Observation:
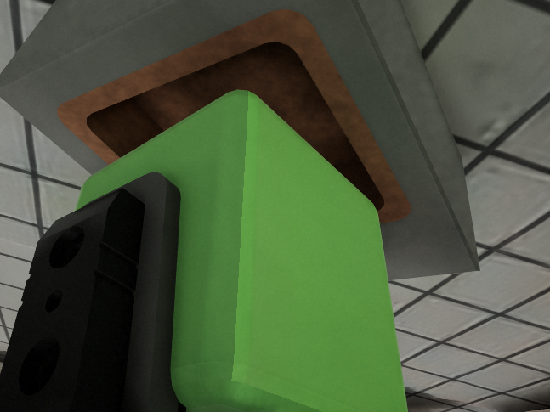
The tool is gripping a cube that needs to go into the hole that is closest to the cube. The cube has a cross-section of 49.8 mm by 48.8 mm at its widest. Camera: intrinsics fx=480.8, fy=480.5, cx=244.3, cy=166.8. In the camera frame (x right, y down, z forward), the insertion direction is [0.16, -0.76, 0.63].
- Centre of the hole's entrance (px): (238, 165)
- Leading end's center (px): (232, 190)
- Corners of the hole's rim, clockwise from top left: (78, 118), (286, 34), (389, 209), (211, 242)
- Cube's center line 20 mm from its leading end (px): (226, 270)
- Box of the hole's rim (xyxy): [78, 34, 389, 242]
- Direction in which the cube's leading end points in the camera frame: [0.04, -0.78, 0.62]
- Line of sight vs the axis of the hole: 51 degrees
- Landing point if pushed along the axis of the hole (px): (238, 164)
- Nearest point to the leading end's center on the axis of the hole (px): (233, 190)
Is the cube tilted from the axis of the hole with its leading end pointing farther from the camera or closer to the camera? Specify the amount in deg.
0 degrees
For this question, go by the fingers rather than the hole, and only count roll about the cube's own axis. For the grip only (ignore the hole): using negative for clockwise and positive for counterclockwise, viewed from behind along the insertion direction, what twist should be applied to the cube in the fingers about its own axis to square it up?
-8°
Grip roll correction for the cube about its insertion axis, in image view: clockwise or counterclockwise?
clockwise
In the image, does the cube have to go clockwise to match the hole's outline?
Yes.
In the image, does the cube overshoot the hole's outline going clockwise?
No.
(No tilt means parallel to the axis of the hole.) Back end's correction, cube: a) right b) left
b
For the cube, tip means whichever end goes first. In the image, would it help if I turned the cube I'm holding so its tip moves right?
Yes
